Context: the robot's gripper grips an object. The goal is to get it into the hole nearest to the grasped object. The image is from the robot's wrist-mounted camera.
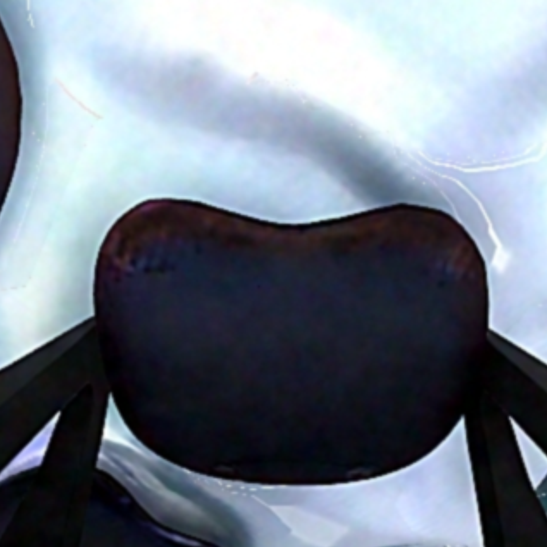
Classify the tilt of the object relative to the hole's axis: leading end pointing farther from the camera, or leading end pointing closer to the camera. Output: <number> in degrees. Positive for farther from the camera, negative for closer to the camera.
-9
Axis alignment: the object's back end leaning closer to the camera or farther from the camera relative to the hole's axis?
Farther
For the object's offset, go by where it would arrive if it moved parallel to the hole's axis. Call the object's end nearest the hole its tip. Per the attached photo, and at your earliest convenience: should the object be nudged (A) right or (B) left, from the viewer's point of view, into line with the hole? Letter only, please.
B
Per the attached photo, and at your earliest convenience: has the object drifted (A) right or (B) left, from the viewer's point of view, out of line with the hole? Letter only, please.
A
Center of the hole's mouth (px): (259, 332)
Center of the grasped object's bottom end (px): (286, 359)
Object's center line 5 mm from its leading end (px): (285, 377)
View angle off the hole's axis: 31°
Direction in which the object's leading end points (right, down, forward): [0.05, -0.43, 0.90]
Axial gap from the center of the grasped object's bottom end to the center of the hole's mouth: 11.6 mm
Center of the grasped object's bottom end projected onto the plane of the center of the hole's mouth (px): (281, 331)
